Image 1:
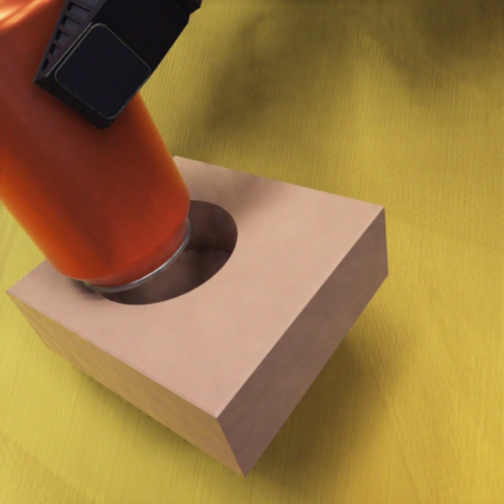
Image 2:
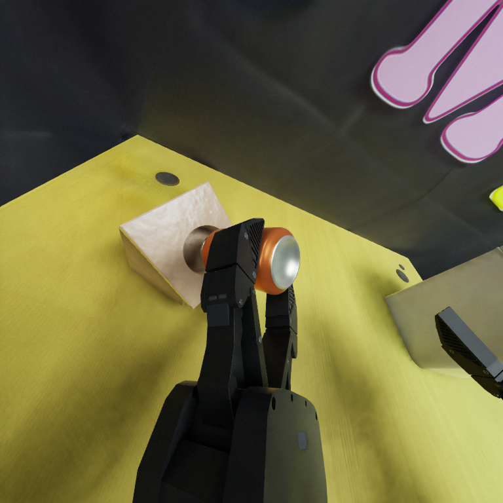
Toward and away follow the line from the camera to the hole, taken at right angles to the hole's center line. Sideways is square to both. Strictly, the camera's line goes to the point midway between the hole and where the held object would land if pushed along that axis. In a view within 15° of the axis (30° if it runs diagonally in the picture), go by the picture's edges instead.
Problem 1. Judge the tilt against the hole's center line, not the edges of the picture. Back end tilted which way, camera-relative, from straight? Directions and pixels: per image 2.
Away from the camera.

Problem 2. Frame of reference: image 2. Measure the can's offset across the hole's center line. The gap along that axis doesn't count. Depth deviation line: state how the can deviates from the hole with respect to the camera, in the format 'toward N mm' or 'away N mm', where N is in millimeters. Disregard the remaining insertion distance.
away 11 mm

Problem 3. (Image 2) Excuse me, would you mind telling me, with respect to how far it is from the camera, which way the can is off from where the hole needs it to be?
Too far from the camera

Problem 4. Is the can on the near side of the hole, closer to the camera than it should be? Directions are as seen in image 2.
No
